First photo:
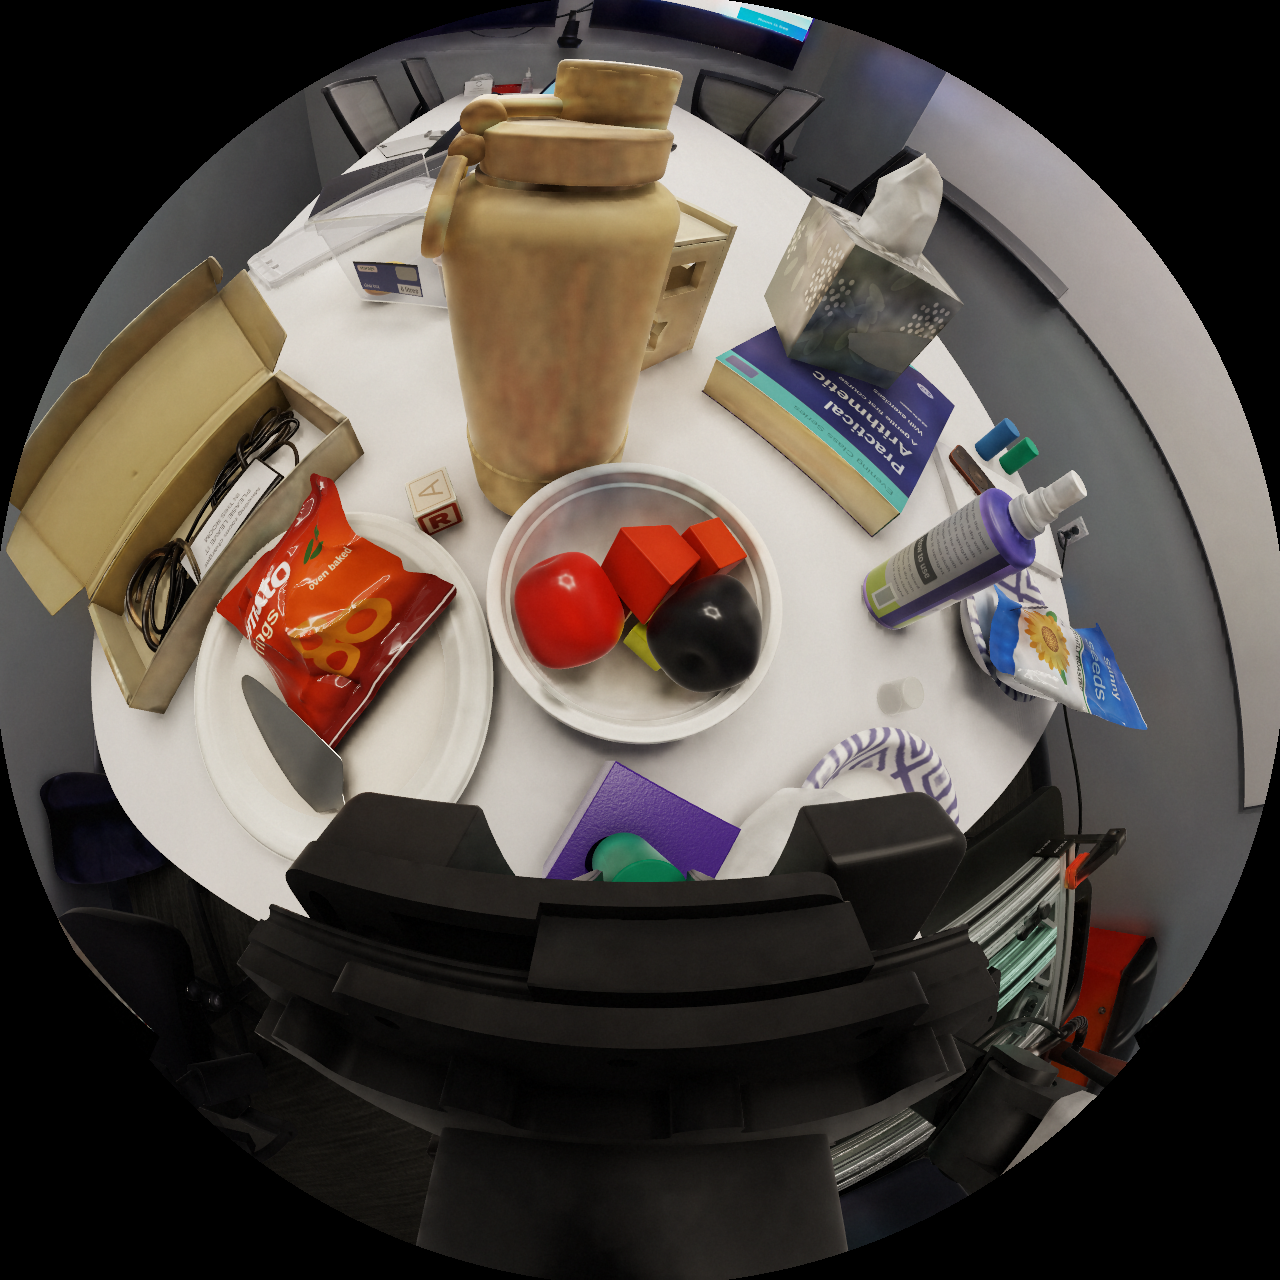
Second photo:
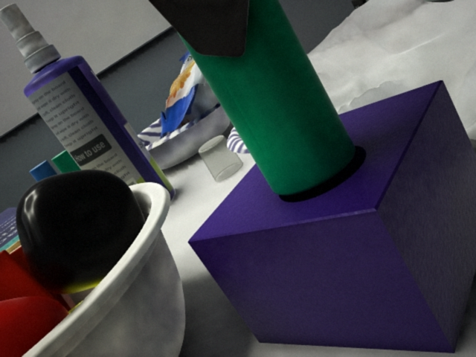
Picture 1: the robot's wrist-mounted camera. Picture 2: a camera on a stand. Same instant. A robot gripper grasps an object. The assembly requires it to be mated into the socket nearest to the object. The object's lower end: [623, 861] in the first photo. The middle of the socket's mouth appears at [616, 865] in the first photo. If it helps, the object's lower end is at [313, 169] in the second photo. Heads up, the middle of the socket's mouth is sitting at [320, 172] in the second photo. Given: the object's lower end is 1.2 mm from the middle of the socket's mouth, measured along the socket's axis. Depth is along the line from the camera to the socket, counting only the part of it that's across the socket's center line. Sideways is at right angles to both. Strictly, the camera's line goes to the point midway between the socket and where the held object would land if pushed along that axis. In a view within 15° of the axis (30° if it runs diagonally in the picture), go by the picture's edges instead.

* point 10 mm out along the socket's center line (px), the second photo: [305, 146]
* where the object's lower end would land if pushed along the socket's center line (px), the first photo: [622, 861]
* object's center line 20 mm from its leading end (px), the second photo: [282, 115]
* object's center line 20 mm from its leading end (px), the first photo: [630, 872]
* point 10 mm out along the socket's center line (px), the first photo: [619, 870]
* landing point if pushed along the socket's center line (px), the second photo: [315, 172]
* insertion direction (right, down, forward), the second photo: [0.51, 0.80, 0.30]
